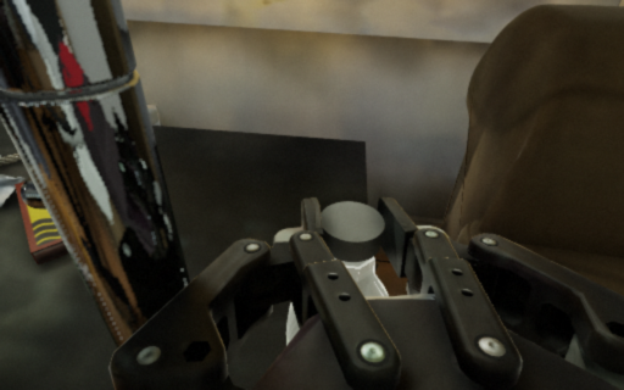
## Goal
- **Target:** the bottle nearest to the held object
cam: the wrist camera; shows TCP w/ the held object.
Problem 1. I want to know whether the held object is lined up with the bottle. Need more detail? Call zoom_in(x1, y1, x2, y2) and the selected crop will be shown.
zoom_in(280, 190, 410, 320)
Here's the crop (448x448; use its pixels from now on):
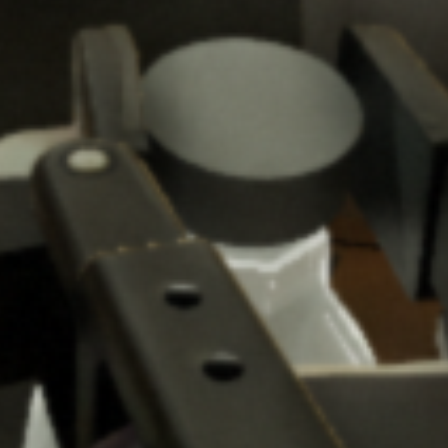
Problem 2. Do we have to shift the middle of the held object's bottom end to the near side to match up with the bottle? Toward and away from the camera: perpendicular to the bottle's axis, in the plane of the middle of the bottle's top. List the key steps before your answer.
Leading end at [240, 170], bottle at [240, 205]
Gap along the axis ≈ 1.9 mm
Pushed straight on, it lands at [239, 180]
Its miss has a component of 23.9 px to the far side
Scale that way ≈ 5.0 px/mm
Offset = 23.9 / 5.0 = 4.8 mm
Answer: Yes
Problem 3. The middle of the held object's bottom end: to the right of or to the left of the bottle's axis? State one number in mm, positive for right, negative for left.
-0.6
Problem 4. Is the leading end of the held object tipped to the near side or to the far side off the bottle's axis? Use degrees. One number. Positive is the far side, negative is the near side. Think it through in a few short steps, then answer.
If it were straight, the held object would be seen about 48° from end-on
It's seen about 49° from end-on
Its rear end leans 49 - 48 = 1° to the far side, so its leading end points to the near side
Answer: -1
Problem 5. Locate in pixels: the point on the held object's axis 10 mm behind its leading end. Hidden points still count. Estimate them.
[247, 114]
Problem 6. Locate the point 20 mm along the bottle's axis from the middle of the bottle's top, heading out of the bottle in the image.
[255, 90]
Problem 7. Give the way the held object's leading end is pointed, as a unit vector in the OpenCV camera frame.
[-0.03, 0.82, 0.56]
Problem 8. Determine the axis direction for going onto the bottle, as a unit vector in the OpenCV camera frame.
[-0.03, 0.82, 0.58]
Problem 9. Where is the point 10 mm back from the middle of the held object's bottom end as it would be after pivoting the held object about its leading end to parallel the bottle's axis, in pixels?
[247, 115]
